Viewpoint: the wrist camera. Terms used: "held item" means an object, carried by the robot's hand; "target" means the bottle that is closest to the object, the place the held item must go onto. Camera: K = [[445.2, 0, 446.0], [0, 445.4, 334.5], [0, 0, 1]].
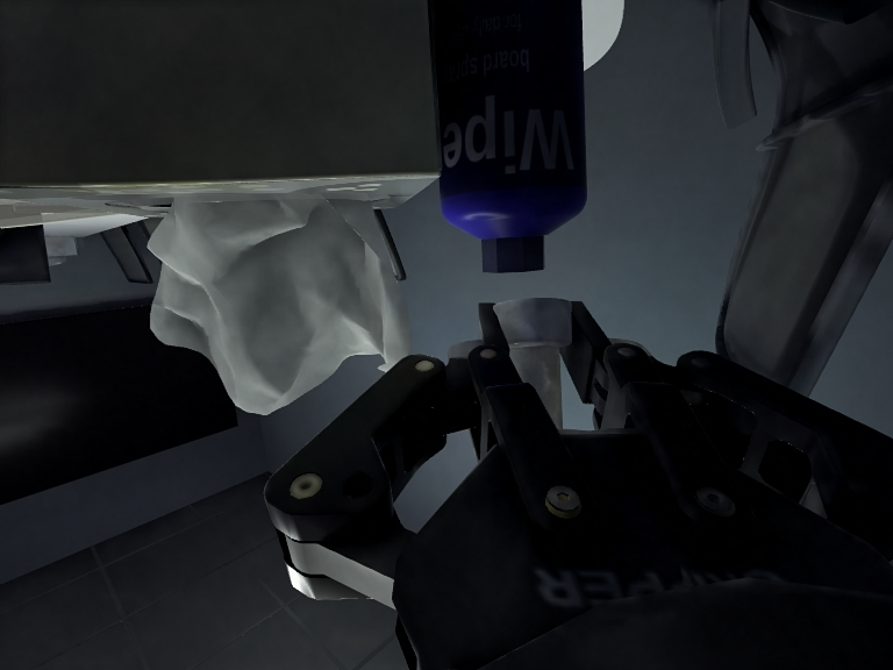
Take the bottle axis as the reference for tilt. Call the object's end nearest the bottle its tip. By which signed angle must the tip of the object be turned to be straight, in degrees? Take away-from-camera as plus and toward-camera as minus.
-18.8°
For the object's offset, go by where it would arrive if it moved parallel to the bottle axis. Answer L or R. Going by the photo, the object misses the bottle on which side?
R
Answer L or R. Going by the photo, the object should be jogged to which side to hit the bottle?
L
